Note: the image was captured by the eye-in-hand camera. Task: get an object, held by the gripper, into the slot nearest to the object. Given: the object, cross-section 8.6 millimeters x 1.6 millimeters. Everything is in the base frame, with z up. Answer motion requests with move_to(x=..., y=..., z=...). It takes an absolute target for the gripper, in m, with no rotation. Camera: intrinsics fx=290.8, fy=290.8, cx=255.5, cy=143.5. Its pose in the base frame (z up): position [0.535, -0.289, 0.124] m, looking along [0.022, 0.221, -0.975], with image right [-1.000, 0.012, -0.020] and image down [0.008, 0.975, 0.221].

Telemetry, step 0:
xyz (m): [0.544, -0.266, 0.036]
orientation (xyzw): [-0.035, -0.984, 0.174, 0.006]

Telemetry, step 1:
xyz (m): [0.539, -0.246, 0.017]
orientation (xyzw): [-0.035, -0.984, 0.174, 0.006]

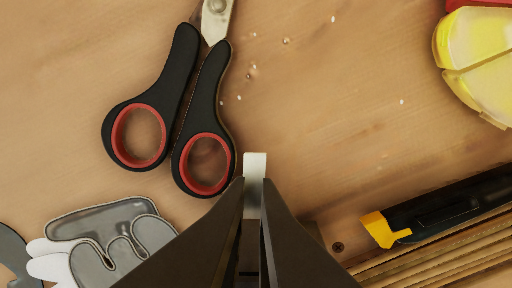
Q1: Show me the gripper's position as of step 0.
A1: [0.544, -0.266, 0.036]
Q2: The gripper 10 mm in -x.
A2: move_to(x=0.529, y=-0.246, z=0.017)
